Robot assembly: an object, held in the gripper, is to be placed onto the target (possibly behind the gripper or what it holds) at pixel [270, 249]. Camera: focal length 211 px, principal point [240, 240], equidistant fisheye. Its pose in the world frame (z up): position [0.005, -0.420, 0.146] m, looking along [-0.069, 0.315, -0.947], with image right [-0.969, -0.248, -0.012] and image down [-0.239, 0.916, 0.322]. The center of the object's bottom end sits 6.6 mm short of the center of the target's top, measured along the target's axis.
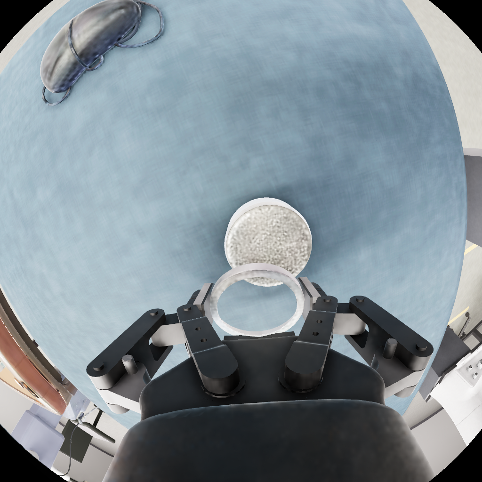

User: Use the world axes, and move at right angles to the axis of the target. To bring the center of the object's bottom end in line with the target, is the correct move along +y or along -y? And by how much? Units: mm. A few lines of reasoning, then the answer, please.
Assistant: Move right ≈ 14.5 mm, along [-0.90, -0.43, 0.00]
Move to the far side ≈ -33.6 mm, along [-0.43, 0.90, 0.00]
y: 14.5 × -0.43 + -33.6 × 0.9 = -36.5 mm
So: -y, 36.5 mm
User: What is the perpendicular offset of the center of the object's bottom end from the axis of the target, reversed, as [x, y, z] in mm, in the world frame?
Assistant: [1.5, -36.6, 0.0]
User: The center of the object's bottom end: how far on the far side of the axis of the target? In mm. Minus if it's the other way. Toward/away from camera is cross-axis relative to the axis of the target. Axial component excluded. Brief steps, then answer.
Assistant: Leading end at [256, 302], target at [270, 249]
Gap along the axis ≈ 6.6 mm
Pushed straight on, it lands at [256, 296]
Its miss has a component of 44.3 px to the far side
Scale that way ≈ 1.32 px/mm
Offset = 44.3 / 1.32 = 33.6 mm
So: 33.6
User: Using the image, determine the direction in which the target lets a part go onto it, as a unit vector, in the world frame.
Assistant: [0.00, 0.00, -1.00]
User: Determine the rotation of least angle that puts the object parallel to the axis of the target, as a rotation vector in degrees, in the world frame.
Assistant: [5, 1, 0]
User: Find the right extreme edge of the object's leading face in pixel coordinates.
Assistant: [302, 294]
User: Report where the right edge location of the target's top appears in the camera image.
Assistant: [312, 241]
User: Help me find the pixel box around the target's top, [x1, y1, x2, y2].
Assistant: [226, 206, 312, 287]
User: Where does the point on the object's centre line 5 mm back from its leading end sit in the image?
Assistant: [257, 307]
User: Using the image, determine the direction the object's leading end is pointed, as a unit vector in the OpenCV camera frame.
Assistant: [0.02, -0.41, 0.91]
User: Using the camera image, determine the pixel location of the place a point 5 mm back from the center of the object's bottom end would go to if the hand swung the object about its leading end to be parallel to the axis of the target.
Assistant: [257, 306]
